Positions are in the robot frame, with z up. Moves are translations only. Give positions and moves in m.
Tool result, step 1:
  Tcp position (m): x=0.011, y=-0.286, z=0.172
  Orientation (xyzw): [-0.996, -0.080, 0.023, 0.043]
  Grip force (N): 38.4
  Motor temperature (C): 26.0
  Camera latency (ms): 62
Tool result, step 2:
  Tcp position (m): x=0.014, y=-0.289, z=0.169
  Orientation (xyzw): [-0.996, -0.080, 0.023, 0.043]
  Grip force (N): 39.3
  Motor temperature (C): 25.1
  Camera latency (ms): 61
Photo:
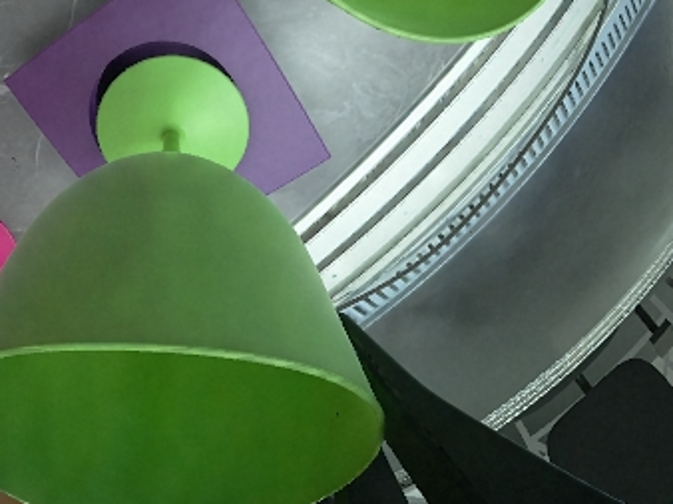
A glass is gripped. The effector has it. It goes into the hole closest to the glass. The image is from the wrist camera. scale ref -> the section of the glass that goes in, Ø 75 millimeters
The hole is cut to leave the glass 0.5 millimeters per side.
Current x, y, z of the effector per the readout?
x=0.014, y=-0.289, z=0.169

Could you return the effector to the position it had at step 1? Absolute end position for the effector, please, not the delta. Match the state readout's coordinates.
x=0.011, y=-0.286, z=0.172

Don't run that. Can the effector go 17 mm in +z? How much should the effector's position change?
x=0.000, y=0.000, z=0.017
